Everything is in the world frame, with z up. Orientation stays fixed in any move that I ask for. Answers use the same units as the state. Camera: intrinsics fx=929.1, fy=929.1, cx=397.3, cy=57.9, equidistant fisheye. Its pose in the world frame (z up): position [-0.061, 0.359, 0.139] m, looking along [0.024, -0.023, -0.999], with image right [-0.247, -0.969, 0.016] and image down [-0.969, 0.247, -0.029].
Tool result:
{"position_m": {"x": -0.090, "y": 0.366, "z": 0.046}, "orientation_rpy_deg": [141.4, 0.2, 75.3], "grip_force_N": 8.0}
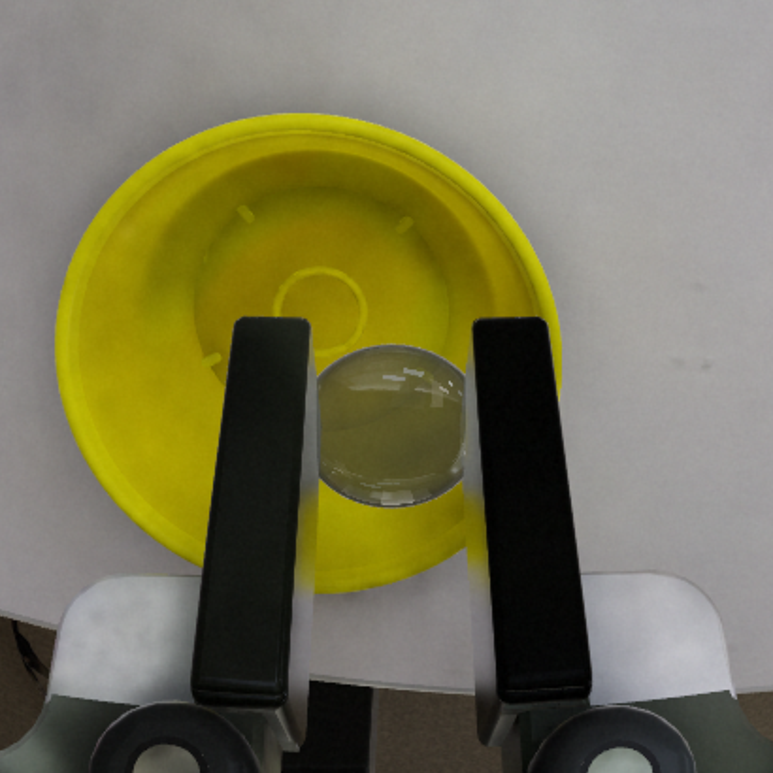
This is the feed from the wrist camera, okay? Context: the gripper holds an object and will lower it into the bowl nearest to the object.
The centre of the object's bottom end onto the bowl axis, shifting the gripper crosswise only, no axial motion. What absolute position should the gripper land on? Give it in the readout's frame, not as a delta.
{"x": -0.085, "y": 0.375, "z": 0.046}
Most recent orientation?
[141.4, 0.2, 75.3]
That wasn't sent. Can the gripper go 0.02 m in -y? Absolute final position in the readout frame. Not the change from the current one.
{"x": -0.090, "y": 0.346, "z": 0.046}
